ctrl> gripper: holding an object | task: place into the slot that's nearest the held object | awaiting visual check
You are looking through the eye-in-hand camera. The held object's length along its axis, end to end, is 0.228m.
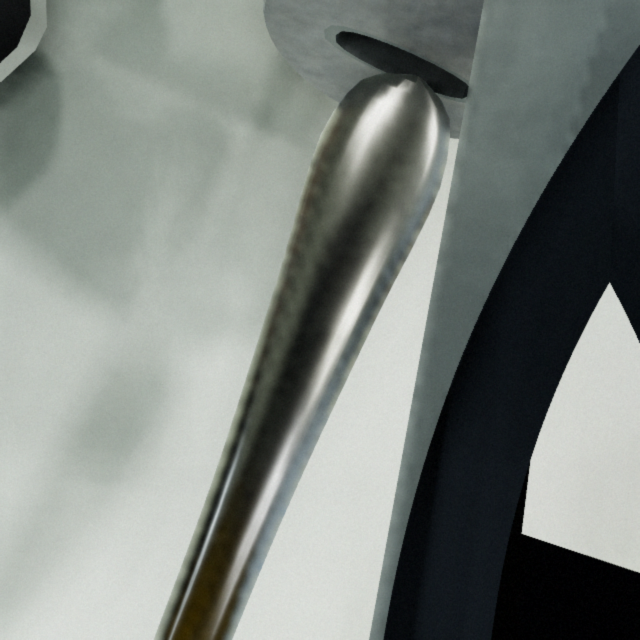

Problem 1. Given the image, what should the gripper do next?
Tilt the object's rear end 4 degrees to the near side, pivoting on its leading end. Move the object 1.7 mm left. Then guide it straight in.
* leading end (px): (412, 80)
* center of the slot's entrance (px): (404, 66)
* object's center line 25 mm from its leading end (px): (344, 259)
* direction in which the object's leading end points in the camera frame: [0.36, -0.93, 0.03]
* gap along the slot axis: 1.3 mm
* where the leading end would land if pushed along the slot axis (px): (416, 71)
